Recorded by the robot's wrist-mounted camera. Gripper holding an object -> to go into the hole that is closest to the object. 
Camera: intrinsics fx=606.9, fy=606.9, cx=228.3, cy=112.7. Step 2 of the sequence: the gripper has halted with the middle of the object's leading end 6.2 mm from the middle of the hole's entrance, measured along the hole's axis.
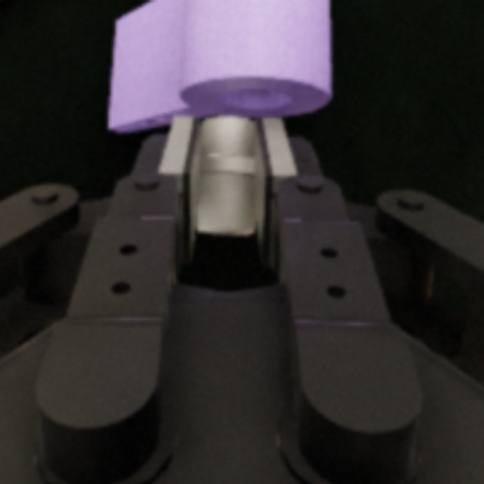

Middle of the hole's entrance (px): [254, 99]
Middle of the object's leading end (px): [229, 122]
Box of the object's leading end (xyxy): [201, 115, 257, 129]
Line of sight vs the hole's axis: 74 degrees
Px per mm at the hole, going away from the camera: 1.0
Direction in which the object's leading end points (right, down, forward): [0.03, -0.96, 0.26]
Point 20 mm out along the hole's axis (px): [252, 172]
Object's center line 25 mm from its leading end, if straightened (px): [226, 214]
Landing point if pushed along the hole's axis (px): [229, 100]
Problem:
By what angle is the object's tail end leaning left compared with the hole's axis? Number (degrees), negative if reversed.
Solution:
0
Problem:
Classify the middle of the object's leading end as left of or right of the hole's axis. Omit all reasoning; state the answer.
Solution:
Left
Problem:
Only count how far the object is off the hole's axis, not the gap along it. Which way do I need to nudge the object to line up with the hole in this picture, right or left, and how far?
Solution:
Right, 6.7 mm
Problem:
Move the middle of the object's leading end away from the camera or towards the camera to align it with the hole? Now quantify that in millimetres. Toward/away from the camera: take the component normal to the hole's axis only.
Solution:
Can't tell exactly from this view: probably between 9.0 mm towards and 2.0 mm away. A closer look or another angle would help.
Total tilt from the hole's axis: 1 degree
